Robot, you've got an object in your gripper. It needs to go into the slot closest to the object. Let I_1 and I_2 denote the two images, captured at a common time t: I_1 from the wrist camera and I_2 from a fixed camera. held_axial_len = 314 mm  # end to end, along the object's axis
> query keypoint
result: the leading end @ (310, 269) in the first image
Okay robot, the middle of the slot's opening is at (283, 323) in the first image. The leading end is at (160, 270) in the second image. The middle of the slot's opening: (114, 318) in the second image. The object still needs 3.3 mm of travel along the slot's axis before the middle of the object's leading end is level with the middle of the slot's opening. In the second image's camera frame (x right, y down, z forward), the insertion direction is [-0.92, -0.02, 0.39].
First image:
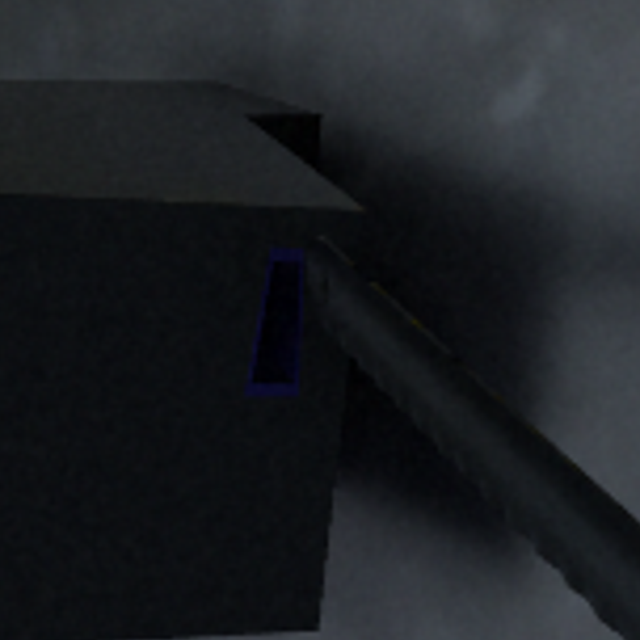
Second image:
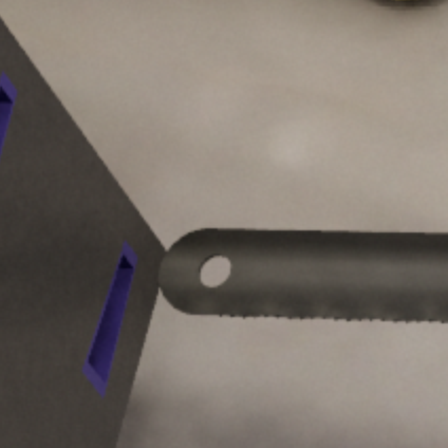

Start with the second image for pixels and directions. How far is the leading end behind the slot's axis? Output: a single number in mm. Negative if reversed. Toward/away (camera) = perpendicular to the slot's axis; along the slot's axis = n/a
+5
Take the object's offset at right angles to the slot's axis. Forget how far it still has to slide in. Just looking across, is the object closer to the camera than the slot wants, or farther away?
farther away
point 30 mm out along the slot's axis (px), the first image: (361, 404)
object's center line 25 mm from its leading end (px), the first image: (376, 334)
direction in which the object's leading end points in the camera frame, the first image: [-0.46, -0.25, 0.85]
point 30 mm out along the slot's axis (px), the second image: (362, 323)
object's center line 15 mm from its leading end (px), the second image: (282, 273)
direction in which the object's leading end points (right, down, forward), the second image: [-0.92, -0.02, 0.40]
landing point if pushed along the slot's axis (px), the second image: (134, 269)
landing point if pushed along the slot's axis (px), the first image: (302, 262)
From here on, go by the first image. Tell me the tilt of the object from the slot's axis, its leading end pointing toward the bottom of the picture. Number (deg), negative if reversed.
-1
